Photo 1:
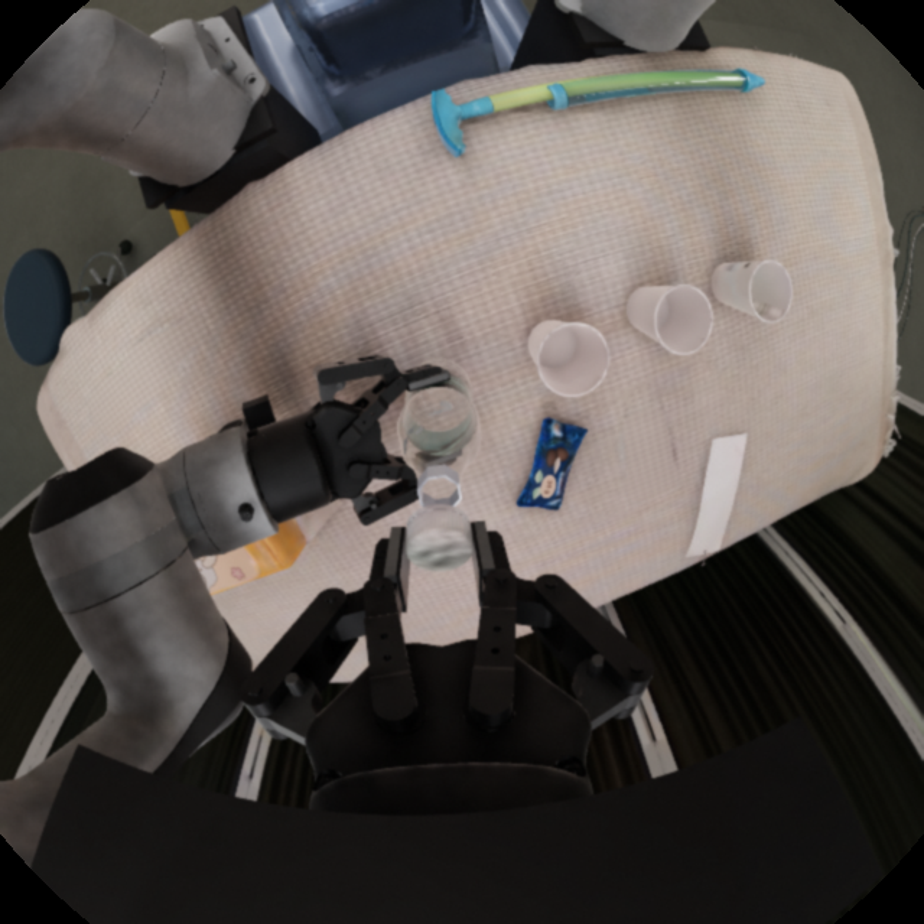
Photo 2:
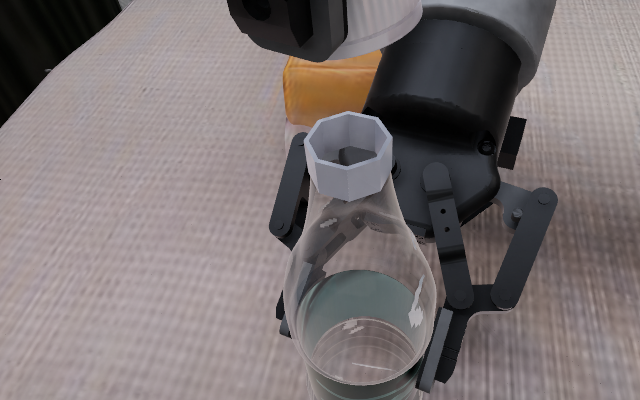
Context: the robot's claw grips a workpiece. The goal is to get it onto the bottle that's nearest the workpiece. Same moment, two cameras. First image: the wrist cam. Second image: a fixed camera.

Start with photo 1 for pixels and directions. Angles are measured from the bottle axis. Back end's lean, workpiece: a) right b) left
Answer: a

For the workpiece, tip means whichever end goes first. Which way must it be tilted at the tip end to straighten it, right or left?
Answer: right

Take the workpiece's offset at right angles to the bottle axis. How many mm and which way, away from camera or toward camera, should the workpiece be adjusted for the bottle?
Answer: 4.2 mm away from the camera.

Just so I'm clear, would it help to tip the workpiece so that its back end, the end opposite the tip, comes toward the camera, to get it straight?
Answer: Yes

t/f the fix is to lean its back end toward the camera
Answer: true

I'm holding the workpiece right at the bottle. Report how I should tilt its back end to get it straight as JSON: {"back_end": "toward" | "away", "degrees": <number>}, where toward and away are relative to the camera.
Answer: {"back_end": "toward", "degrees": 12}
